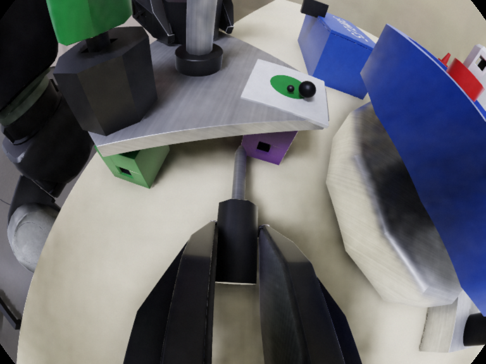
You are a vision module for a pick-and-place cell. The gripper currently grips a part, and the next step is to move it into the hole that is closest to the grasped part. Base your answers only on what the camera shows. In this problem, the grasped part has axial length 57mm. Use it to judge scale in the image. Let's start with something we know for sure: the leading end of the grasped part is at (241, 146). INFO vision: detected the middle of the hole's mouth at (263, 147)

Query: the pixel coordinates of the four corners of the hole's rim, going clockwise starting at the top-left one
(258, 141), (271, 145), (268, 153), (256, 149)
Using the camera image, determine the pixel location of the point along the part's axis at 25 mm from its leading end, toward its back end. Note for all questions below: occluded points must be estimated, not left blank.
(238, 196)
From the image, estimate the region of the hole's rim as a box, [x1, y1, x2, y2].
[256, 141, 271, 153]
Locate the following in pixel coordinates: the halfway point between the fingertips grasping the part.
(234, 236)
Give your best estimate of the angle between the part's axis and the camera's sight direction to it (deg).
49
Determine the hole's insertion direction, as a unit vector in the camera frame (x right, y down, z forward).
[0.24, -0.84, 0.49]
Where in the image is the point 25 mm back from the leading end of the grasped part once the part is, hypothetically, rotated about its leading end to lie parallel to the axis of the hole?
(225, 195)
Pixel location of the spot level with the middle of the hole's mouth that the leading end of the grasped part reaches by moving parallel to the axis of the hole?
(244, 136)
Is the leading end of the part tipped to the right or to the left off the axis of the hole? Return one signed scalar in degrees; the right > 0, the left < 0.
-11
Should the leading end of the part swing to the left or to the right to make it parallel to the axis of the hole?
Right
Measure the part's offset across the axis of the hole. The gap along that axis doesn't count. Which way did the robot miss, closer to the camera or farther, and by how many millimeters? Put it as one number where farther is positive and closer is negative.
-4 mm
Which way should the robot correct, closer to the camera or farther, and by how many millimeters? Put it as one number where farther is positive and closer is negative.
+4 mm
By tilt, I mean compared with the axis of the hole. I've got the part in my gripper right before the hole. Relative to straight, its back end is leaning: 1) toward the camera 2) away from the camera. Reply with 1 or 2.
1
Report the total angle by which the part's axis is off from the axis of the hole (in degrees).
12
